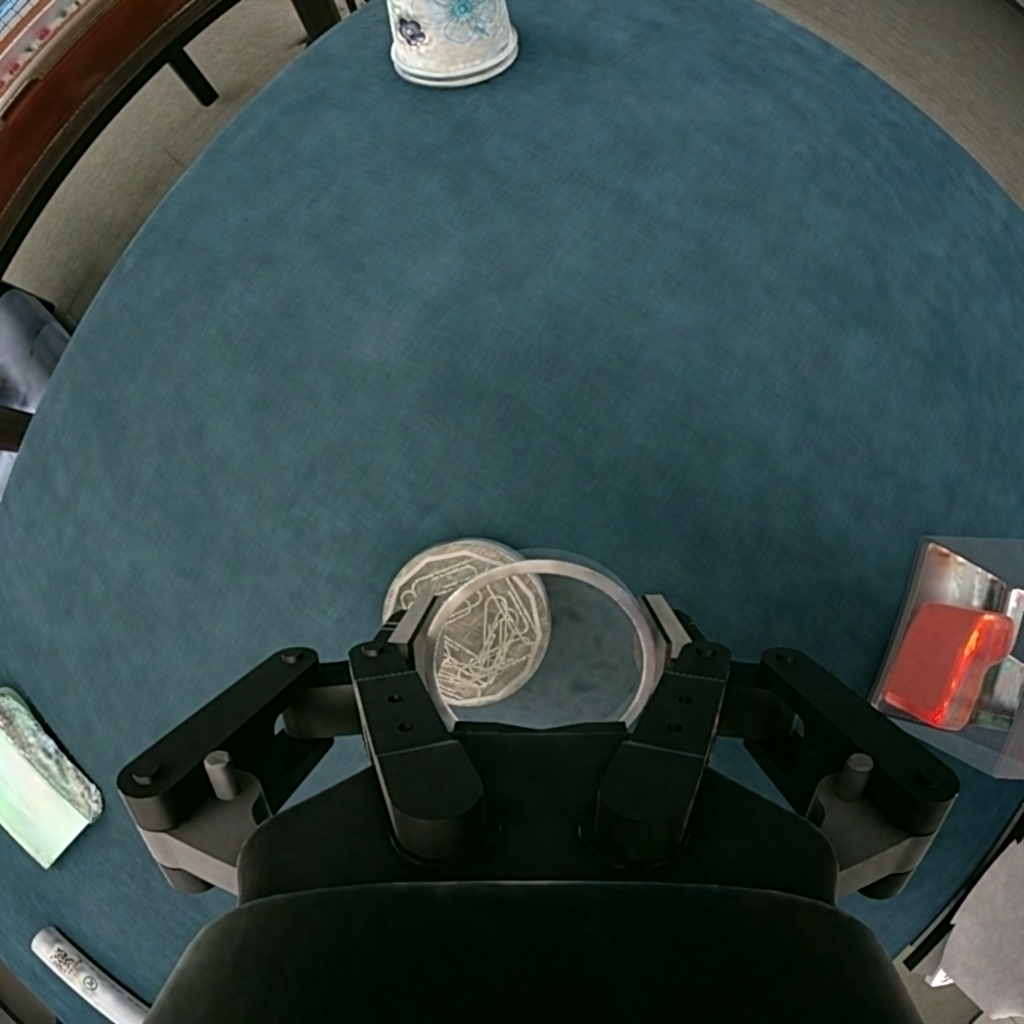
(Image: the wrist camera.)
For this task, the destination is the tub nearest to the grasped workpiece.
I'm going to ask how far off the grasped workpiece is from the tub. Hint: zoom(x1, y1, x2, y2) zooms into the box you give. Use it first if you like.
zoom(320, 420, 830, 930)
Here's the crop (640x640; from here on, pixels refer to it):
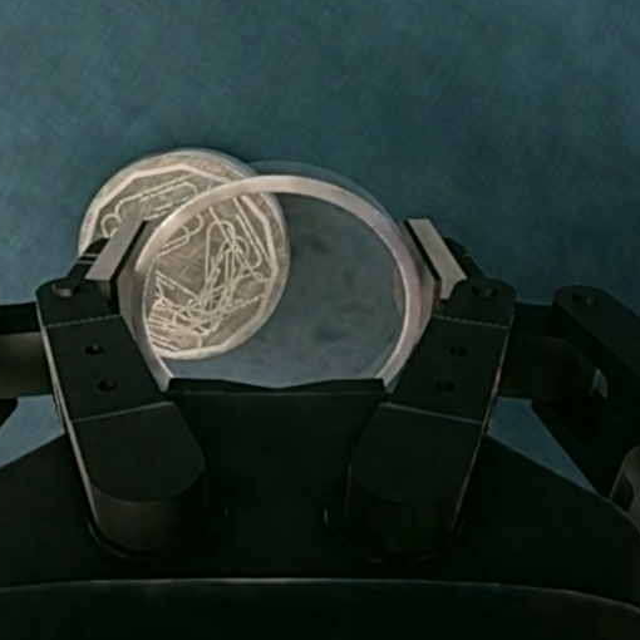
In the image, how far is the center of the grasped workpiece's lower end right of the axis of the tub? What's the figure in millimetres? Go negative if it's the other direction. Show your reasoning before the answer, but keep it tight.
Leading end at [275, 292], tub at [177, 263]
Gap along the axis ≈ 29.6 mm
Pushed straight on, it lands at [275, 264]
Its miss has a component of 97.6 px right
Scale that way ≈ 3.7 px/mm
Offset = 97.6 / 3.7 = 26.4 mm
Answer: 26.4
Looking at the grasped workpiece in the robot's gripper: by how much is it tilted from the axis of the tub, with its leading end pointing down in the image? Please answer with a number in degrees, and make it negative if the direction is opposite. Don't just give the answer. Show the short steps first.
Leading end at [275, 292]
10 mm back along its center line: [275, 313]
If it were straight, that would be at [275, 304]
The difference has a component of 9.7 px down in the image
At about 4.54 px/mm, that's 9.7 / 4.54 = 2.1 mm
Its rear end leans asin(2.1 / 10) = 12° that way, so its leading end points up in the image
Answer: -12
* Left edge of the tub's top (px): [81, 259]
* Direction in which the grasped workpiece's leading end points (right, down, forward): [0.05, -0.19, 0.98]
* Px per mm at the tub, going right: 3.6
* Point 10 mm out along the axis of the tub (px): [171, 271]
